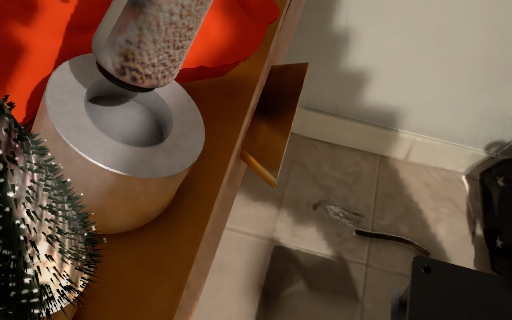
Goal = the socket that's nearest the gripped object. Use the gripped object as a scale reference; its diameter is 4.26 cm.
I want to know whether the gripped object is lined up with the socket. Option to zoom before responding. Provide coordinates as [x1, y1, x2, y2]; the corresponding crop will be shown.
[0, 0, 210, 210]
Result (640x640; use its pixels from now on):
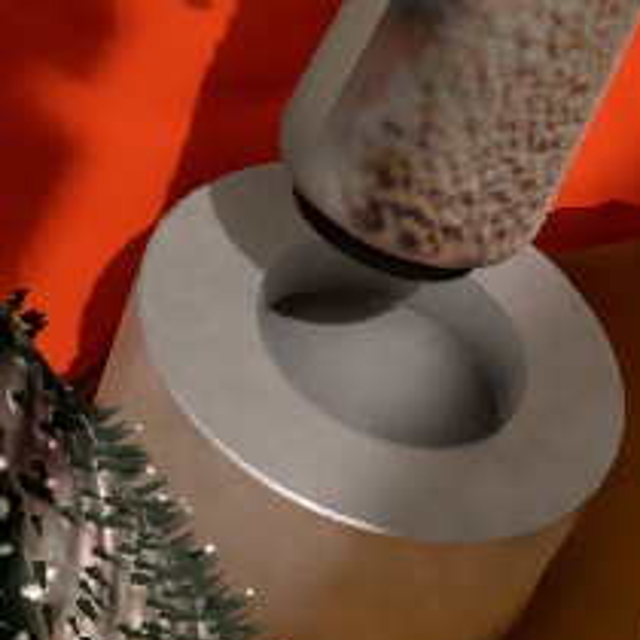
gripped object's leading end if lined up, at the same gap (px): [445, 239]
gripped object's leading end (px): [388, 218]
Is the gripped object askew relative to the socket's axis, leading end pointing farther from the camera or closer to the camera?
closer
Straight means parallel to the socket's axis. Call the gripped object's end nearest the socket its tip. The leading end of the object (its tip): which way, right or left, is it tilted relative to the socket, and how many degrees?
Left, 2°
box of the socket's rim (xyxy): [256, 234, 527, 448]
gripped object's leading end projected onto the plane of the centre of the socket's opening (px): [342, 318]
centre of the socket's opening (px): [396, 337]
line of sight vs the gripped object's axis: 57 degrees
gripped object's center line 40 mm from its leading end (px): [492, 15]
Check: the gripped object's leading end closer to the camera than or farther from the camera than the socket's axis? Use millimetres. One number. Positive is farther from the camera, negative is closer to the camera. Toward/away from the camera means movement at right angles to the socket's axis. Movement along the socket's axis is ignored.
-1.5
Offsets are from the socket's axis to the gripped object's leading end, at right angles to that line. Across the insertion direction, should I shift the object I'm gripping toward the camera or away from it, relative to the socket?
I should shift it away from the camera.
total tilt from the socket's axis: 8 degrees
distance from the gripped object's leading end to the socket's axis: 9.5 mm
